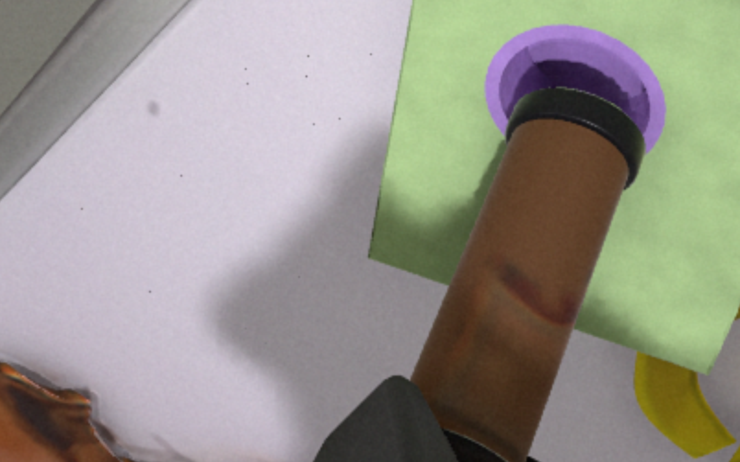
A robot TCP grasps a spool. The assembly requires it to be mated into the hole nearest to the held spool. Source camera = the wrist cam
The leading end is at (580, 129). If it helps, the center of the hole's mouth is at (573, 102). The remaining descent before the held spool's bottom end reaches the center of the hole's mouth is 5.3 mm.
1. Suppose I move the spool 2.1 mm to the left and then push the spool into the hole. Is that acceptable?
No. Swing the spool's tail end 17° toward the viewer, pivoting on its leading end. Then make that move, and push it straight in.
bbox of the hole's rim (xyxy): [499, 38, 649, 162]
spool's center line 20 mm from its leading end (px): (532, 250)
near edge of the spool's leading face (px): (594, 92)
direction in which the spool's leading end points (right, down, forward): [0.37, -0.77, 0.52]
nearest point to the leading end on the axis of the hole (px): (564, 124)
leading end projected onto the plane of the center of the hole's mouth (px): (588, 106)
